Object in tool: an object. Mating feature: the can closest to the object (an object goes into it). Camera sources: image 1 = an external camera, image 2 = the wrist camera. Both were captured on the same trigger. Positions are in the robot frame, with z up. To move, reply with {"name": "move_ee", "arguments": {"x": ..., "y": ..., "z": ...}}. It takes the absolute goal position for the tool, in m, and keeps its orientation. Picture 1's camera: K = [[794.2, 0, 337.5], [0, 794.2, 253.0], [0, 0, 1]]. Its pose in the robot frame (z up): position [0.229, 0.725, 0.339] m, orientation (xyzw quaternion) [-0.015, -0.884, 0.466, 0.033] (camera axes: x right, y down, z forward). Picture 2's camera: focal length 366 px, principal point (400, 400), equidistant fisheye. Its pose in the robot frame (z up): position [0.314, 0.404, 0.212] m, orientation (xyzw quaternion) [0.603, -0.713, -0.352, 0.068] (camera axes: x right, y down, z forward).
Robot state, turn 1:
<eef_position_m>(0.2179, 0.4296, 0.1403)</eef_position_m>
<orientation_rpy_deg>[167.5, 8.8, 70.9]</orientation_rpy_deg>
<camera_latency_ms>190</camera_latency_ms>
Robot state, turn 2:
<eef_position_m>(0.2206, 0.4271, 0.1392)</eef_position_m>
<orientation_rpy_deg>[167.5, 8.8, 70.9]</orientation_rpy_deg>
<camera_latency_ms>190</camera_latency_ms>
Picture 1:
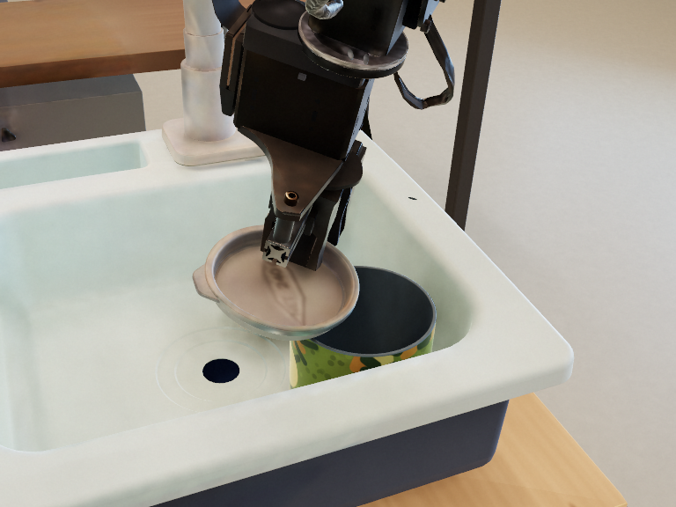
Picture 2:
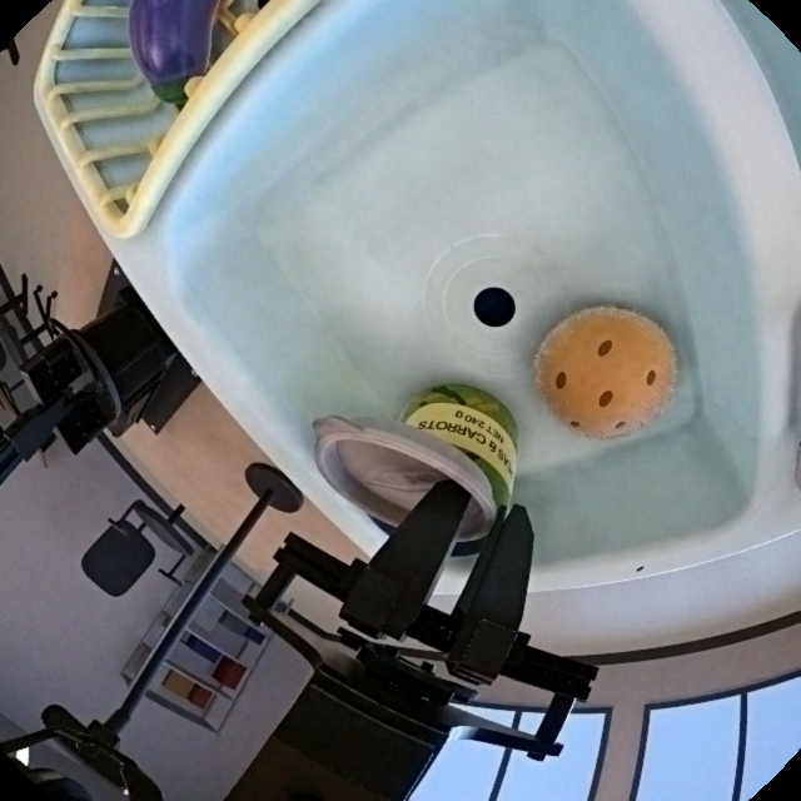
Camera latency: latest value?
190 ms
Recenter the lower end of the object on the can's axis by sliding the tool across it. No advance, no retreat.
{"name": "move_ee", "arguments": {"x": 0.1845, "y": 0.4299, "z": 0.1392}}
